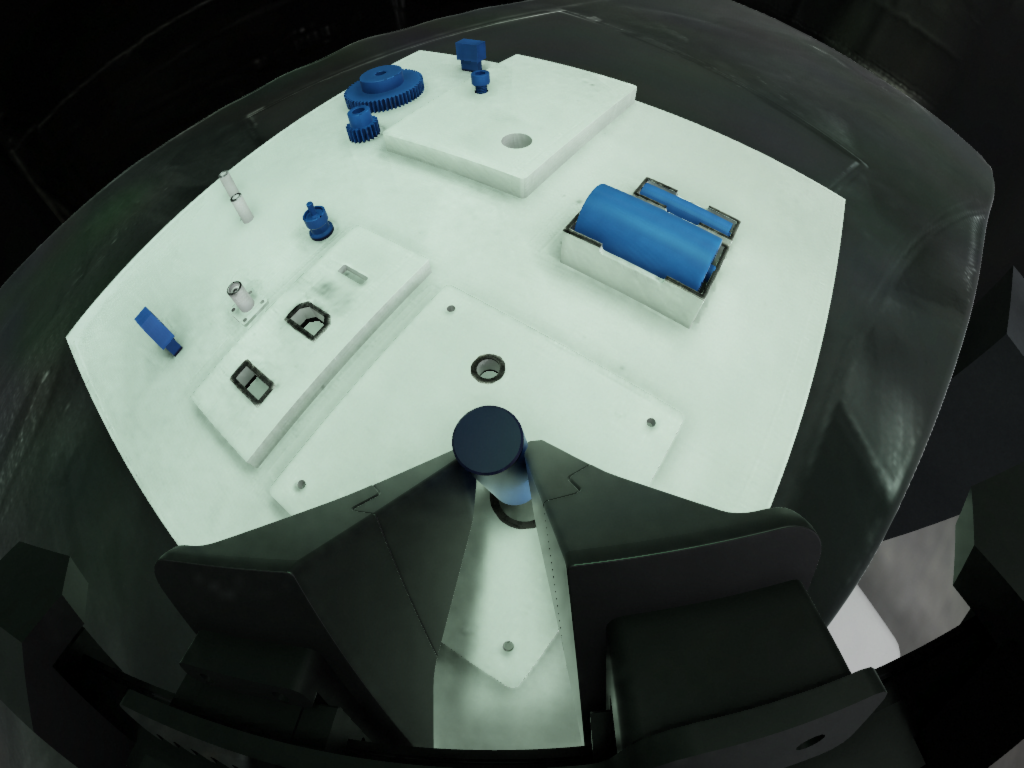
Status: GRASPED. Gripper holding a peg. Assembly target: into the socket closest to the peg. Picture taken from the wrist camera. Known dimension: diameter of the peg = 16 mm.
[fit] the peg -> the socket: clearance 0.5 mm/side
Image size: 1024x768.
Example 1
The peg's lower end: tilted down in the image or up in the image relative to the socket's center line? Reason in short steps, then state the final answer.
Lower end at (515, 481)
30 mm back along its center line: (500, 459)
If it were straight, that would be at (513, 451)
The difference has a component of 8.2 px down in the image
At about 3.66 px/mm, that's 8.2 / 3.66 = 2.2 mm
Its upper end leans asin(2.2 / 30) = 4° that way, so its lower end points up in the image
Answer: up
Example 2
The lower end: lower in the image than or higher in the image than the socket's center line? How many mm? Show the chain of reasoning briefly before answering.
Lower end at (515, 481), socket at (524, 496)
Gap along the axis ≈ 4.2 mm
Pushed straight in, it lands at (515, 484)
Its miss has a component of 11.9 px up in the image
Scale that way ≈ 2.93 px/mm
Offset = 11.9 / 2.93 = 4.1 mm
Answer: higher, 4.1 mm
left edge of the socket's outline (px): (498, 496)
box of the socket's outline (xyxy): [498, 471, 550, 521]
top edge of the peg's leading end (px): (514, 457)
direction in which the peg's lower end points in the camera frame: [0.13, 0.39, 0.91]
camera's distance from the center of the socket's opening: 14.9 cm
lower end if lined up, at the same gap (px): (524, 493)
